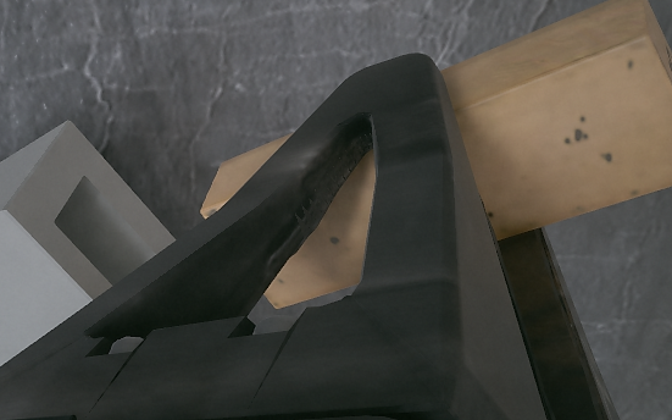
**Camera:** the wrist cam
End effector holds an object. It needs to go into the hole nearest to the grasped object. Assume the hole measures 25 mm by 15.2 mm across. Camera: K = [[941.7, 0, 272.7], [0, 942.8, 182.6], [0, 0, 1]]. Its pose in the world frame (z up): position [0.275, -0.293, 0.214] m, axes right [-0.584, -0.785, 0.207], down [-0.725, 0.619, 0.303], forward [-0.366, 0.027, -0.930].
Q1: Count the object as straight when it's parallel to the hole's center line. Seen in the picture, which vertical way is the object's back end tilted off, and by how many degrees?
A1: Down, 4°
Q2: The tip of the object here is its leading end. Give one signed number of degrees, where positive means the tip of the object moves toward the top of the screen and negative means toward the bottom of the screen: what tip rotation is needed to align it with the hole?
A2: -4
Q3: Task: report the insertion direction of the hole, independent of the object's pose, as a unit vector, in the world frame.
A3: [0.00, 0.87, -0.49]
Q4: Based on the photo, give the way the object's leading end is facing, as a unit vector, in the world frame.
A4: [0.06, 0.85, -0.53]
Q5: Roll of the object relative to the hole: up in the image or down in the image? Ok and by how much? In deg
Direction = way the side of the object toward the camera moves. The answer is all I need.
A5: Down, 1°
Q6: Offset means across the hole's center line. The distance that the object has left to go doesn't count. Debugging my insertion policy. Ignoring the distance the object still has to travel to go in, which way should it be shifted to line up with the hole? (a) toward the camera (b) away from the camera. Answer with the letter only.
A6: a
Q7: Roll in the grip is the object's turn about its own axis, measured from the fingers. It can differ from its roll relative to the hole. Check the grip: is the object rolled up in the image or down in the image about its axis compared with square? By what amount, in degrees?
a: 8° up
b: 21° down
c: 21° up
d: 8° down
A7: a
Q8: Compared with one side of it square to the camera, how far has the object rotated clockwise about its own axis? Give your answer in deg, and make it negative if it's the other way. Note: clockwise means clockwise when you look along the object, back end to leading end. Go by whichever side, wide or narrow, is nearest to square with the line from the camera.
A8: -31
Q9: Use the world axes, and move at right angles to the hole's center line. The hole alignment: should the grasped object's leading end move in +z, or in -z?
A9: -z
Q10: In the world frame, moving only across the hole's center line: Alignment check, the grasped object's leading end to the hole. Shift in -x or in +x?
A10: +x
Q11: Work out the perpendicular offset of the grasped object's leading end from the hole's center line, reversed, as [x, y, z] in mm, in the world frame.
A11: [9.9, -0.4, -0.7]
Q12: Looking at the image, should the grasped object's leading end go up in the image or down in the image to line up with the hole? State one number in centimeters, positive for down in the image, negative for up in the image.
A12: -0.9
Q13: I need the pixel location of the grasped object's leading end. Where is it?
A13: (247, 236)
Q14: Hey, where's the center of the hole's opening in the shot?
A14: (113, 245)
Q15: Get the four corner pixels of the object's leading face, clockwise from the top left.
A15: (220, 161), (292, 257), (275, 311), (196, 212)
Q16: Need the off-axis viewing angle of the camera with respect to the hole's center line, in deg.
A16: 51°
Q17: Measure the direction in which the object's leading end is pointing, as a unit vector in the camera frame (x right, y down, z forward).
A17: [-0.81, 0.32, 0.49]
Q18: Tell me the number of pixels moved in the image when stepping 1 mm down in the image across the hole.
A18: 5.3
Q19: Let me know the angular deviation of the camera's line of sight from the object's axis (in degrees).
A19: 58°
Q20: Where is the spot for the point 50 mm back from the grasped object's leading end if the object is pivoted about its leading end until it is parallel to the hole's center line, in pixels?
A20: (500, 116)
